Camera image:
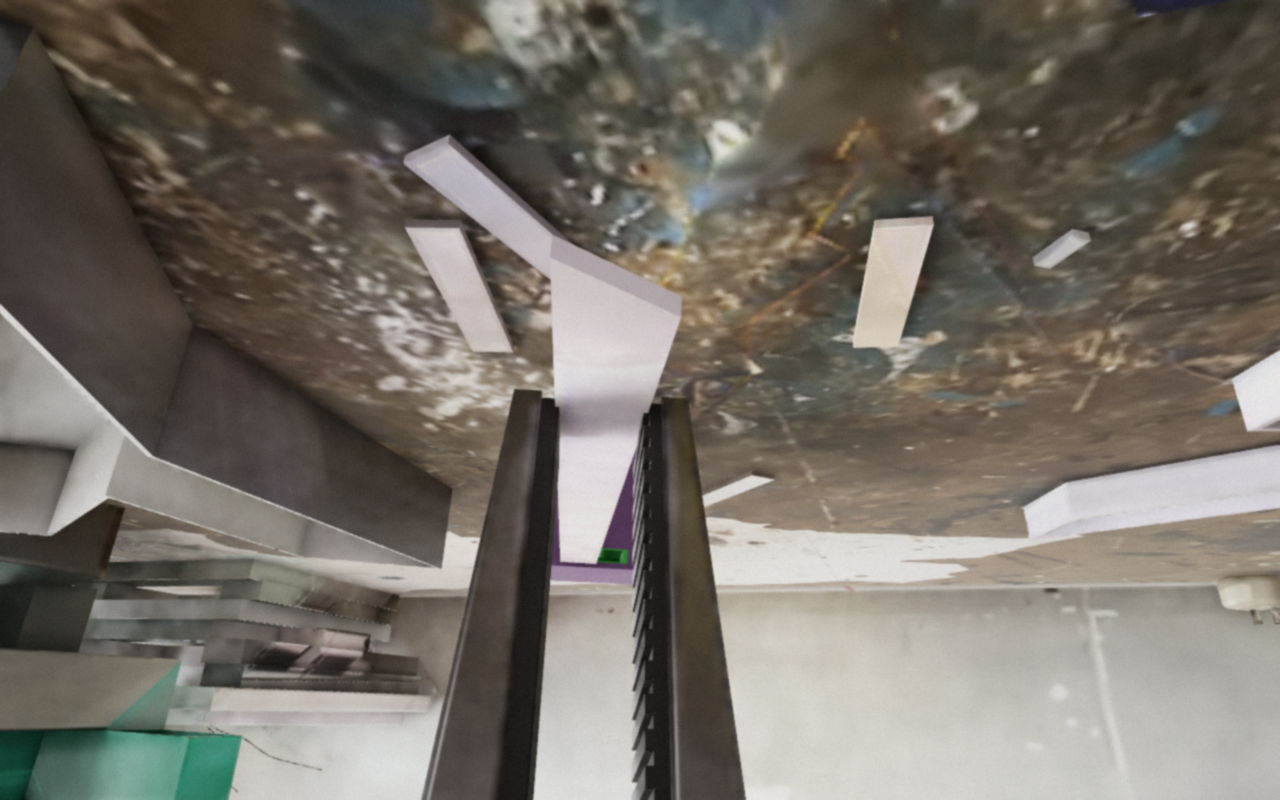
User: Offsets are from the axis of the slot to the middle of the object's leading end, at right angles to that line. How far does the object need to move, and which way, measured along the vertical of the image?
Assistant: 3 mm toward the top

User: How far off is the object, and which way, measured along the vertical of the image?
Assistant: 3 mm toward the bottom

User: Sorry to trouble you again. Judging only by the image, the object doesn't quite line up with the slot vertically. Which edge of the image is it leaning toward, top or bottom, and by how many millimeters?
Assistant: Bottom, 3 mm

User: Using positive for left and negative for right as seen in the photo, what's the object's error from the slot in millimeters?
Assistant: +11 mm

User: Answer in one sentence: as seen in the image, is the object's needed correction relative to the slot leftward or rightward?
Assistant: Its needed correction is rightward.

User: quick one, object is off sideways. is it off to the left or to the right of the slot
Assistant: to the left

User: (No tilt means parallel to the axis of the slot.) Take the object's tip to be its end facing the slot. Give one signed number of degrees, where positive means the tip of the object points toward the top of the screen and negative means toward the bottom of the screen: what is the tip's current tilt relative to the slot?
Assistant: 3
